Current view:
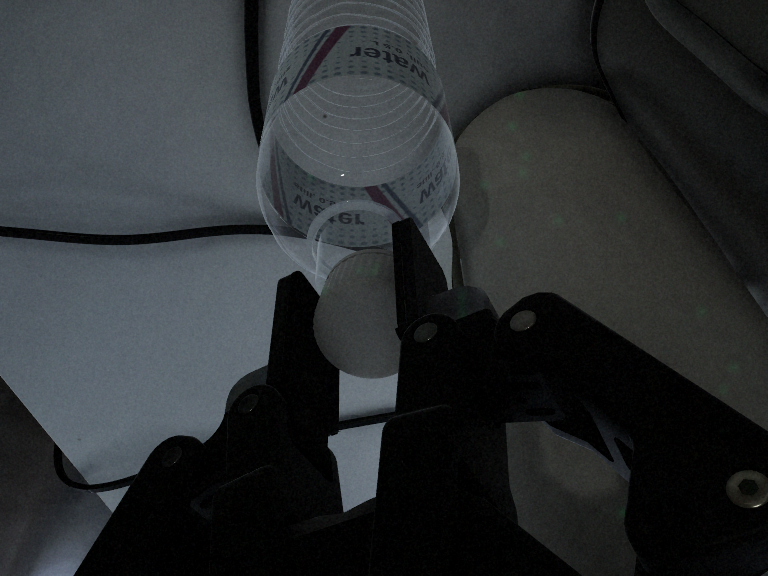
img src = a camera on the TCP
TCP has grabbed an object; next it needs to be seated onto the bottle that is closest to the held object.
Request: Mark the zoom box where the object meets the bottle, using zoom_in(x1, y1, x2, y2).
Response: zoom_in(270, 200, 490, 420)
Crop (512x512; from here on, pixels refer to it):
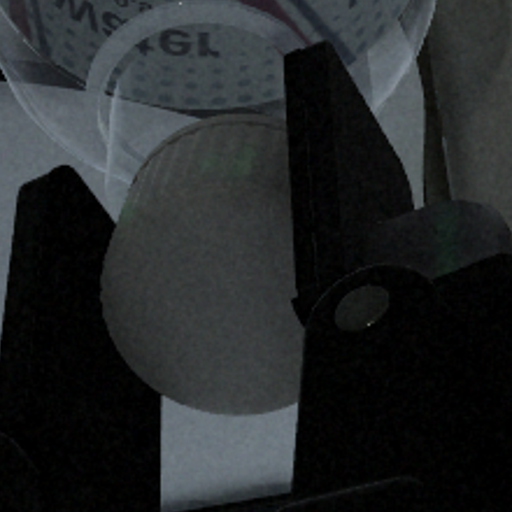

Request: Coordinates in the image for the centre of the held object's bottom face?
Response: [247, 229]

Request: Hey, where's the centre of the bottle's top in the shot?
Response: [203, 194]

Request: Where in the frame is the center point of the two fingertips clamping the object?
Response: [217, 177]

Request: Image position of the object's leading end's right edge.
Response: [372, 233]

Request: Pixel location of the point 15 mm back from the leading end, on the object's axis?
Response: [233, 292]

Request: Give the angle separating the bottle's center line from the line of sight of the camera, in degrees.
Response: 40.3°

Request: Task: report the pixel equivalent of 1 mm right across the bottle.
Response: 8.9

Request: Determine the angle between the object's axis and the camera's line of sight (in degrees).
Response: 25.7°

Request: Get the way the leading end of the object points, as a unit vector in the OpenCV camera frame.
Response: [0.09, -0.41, 0.91]

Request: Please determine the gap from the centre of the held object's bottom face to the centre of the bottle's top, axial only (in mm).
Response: 6 mm

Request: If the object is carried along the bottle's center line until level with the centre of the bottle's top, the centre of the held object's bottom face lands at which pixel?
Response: [246, 195]

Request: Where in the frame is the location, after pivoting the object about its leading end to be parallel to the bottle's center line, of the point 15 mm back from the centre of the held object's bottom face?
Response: [250, 325]

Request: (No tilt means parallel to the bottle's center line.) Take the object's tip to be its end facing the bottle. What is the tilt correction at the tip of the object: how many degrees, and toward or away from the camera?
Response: 16.4° toward the camera

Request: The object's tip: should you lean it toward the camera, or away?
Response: toward

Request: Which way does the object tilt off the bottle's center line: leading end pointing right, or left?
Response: right

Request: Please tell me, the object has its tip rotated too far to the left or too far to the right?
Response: Too far to the right.

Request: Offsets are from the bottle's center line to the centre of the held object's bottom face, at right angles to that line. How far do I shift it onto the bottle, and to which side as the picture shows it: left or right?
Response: 5 mm to the left
